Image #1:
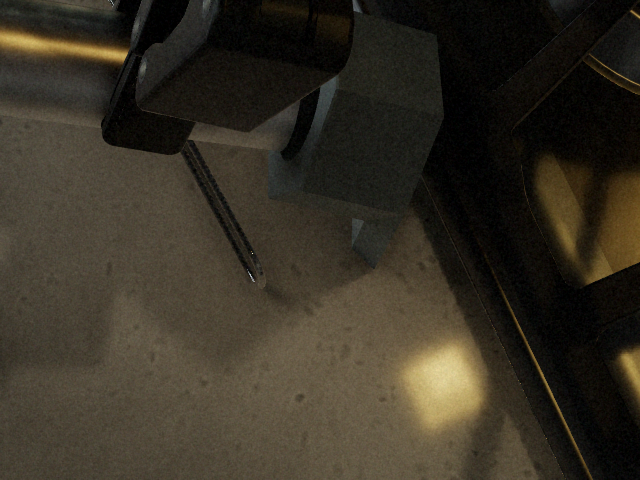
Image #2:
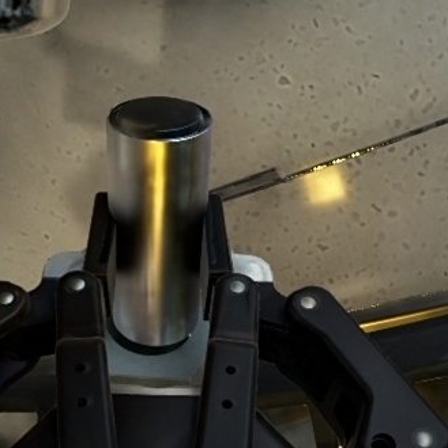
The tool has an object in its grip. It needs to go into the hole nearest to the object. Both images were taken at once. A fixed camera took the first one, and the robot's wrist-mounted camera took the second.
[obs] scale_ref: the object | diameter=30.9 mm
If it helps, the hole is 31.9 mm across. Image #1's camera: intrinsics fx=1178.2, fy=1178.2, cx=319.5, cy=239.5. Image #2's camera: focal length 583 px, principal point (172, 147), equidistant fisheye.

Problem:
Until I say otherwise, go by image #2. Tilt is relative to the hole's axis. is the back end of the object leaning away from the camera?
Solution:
yes
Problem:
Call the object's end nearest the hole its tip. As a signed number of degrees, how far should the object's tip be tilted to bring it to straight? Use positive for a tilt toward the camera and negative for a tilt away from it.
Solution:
-5°
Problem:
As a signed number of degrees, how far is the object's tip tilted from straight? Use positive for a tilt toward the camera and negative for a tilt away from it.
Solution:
+5°
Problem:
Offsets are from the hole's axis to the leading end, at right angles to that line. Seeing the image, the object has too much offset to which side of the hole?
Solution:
The right
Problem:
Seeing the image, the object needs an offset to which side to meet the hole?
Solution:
The left
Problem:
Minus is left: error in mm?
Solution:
2.1 mm
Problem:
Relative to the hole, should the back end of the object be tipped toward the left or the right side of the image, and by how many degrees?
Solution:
Toward the right side, 4 degrees
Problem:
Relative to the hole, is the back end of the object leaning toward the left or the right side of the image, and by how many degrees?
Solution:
Toward the left side, 4 degrees
